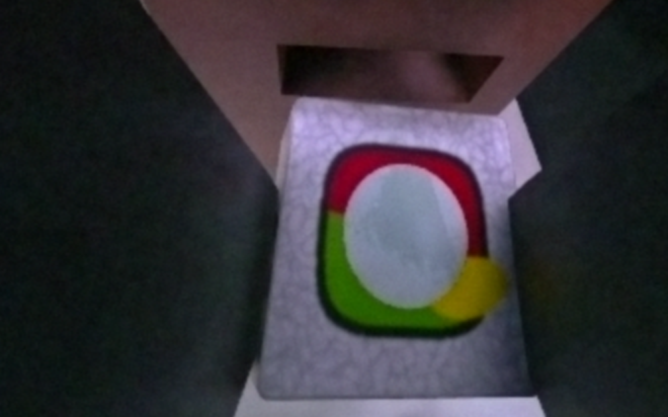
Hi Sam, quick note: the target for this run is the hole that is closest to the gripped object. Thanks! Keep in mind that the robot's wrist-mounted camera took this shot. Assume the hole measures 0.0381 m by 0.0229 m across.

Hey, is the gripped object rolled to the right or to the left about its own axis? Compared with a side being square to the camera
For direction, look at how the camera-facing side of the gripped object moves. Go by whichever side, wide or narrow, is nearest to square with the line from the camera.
right

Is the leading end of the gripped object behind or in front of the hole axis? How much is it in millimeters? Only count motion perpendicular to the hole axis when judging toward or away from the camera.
behind, 3 mm

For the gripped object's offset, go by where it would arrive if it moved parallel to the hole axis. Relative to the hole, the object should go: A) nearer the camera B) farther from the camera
A

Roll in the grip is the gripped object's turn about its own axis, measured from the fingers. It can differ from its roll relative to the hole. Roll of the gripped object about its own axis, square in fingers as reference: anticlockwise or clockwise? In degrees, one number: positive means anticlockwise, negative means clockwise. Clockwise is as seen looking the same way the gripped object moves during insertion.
-13

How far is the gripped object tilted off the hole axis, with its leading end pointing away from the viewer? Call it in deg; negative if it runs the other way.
1

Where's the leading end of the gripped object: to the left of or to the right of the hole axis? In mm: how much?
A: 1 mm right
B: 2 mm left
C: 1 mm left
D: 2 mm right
A

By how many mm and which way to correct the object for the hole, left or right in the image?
1 mm left

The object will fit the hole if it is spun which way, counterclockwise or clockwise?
counterclockwise

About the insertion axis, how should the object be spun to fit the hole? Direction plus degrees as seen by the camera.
CCW 7°

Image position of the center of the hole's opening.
(384, 77)

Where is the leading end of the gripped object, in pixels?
(388, 126)

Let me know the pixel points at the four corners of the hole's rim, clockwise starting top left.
(276, 43), (505, 56), (468, 103), (280, 95)

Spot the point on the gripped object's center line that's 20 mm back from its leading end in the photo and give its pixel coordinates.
(388, 251)

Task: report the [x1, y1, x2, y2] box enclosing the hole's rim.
[276, 43, 505, 103]

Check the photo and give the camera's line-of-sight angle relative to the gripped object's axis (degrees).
72 deg

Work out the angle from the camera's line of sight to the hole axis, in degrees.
67 deg

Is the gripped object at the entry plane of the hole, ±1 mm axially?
no

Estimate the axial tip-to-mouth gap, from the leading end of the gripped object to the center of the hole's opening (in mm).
8 mm

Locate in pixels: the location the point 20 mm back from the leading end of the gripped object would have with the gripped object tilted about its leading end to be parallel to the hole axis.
(390, 251)

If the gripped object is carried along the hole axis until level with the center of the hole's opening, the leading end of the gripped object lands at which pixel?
(387, 84)

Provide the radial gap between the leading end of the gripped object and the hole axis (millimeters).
4 mm
